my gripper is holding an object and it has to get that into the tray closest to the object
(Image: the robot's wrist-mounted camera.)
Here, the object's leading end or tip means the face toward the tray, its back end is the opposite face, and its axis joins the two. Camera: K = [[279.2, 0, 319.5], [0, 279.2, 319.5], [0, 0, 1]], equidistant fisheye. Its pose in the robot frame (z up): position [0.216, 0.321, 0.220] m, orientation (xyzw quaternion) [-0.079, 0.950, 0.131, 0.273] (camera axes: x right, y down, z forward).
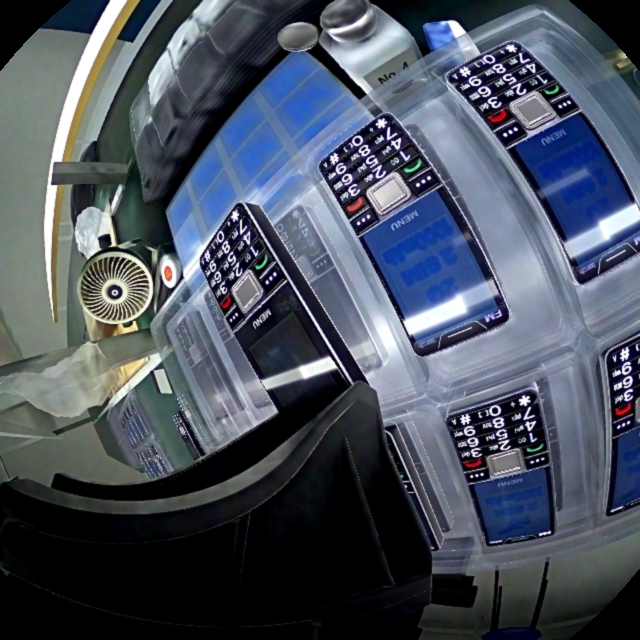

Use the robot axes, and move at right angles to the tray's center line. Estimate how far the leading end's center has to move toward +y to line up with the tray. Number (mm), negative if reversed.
0.0
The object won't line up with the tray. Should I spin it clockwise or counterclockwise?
Spin it 6° clockwise.
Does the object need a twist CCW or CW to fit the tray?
It needs a 6° twist CW.
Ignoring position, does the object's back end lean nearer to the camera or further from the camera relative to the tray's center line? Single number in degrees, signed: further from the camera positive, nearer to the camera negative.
0
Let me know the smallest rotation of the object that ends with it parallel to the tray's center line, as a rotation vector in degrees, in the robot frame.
[1, 0, 0]
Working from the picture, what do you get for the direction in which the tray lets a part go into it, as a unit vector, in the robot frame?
[0.00, 0.00, -1.00]
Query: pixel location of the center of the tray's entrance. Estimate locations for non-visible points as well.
(307, 311)
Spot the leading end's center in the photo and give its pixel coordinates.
(285, 319)
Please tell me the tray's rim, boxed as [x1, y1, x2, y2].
[223, 166, 427, 433]
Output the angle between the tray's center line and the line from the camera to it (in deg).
37 degrees
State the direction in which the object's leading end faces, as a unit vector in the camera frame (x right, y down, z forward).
[0.54, -0.22, 0.81]
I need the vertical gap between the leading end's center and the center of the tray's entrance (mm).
20.3 mm
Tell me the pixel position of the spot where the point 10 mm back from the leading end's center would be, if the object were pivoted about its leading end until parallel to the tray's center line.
(272, 323)
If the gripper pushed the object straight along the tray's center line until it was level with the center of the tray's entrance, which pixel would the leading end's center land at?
(308, 312)
